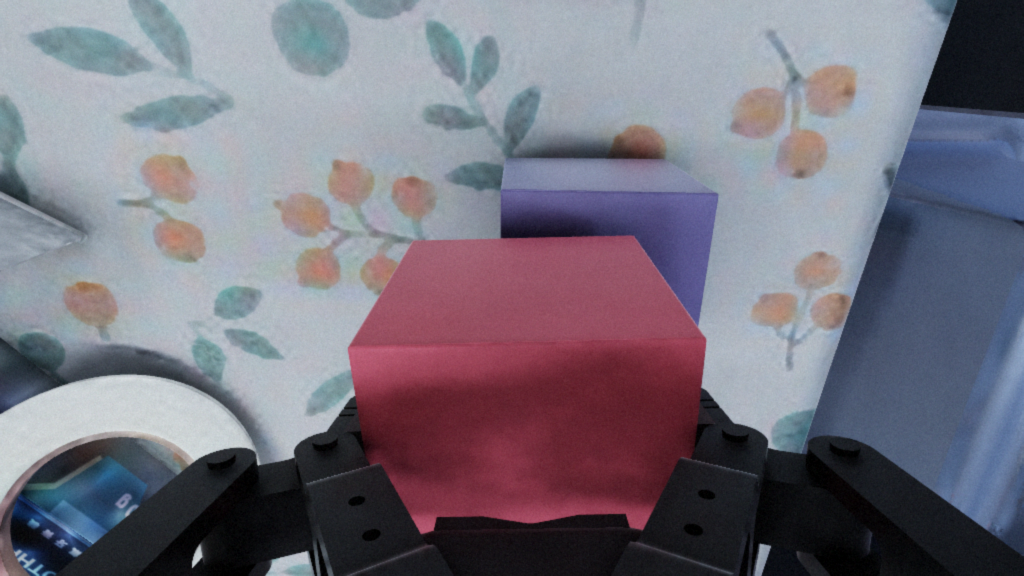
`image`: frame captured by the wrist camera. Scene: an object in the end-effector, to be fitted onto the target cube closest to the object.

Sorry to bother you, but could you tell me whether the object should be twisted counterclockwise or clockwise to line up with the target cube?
Clockwise

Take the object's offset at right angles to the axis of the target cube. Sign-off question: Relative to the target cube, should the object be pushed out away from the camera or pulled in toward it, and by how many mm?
In toward the camera, 6.1 mm

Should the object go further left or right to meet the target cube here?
right

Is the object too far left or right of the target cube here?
left
